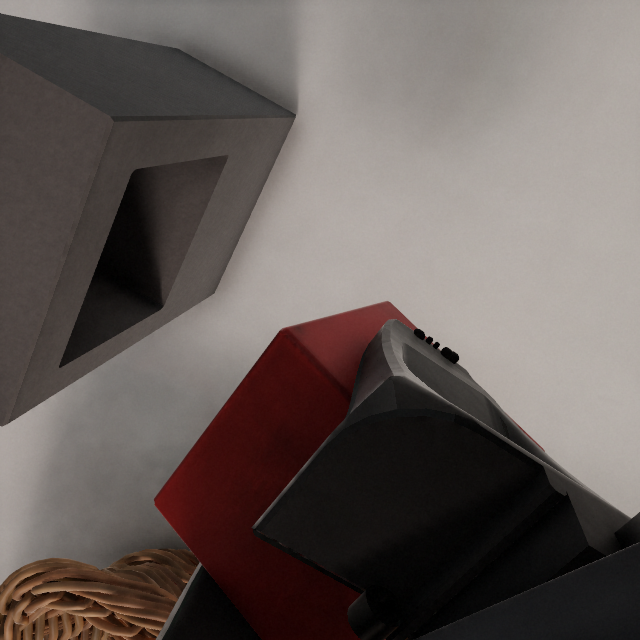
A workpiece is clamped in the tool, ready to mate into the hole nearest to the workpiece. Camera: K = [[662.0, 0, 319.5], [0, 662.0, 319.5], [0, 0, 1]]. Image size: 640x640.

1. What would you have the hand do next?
Tilt the workpiece's rear end 15° up in the image and 10° farther from the camera, pivoting on its leading end. Move the workpiece 13 mm up in the image and 17 mm farther from the camera. Then guide it straight in.
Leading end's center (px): [278, 391]
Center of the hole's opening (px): [150, 252]
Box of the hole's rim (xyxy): [57, 154, 229, 369]
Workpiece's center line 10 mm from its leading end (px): [309, 424]
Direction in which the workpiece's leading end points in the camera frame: [-0.69, -0.68, 0.27]
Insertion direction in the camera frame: [-0.86, -0.50, 0.08]
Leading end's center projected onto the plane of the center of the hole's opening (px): [100, 285]
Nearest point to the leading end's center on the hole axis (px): [310, 347]
